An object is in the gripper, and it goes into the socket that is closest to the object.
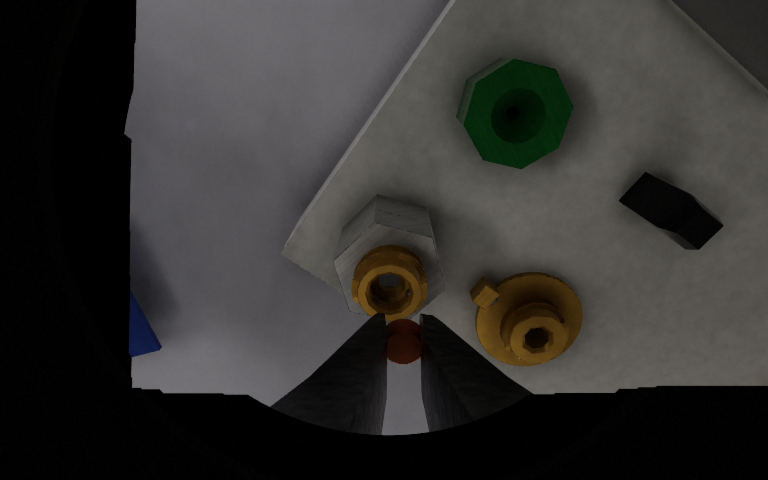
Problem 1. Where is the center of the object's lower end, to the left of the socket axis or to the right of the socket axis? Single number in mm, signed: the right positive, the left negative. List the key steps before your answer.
Leading end at (402, 334), socket at (389, 294)
Gap along the axis ≈ 14.5 mm
Pushed straight in, it lands at (402, 309)
Its miss has a component of 12.5 px to the right
Scale that way ≈ 3.22 px/mm
Offset = 12.5 / 3.22 = 3.9 mm
Answer: 3.9
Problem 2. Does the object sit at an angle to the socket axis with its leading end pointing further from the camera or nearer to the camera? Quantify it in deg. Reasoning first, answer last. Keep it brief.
If it were straight, the object would be seen about 33° from end-on
It's seen about 32° from end-on
Its back end leans 33 - 32 = 1° nearer to the camera, so its leading end points further from the camera
Answer: Further, 1 deg
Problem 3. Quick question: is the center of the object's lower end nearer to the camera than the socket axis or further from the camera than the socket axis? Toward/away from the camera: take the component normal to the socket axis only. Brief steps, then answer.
Leading end at (402, 334), socket at (389, 294)
Gap along the axis ≈ 14.5 mm
Pushed straight in, it lands at (402, 309)
Its miss has a component of 15.4 px further from the camera
Scale that way ≈ 2.84 px/mm
Offset = 15.4 / 2.84 = 5.4 mm
Answer: Further
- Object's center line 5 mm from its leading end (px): (403, 344)
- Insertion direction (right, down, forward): [0.02, -0.37, 0.93]
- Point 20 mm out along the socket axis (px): (388, 328)
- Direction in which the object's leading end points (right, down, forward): [0.01, -0.35, 0.94]
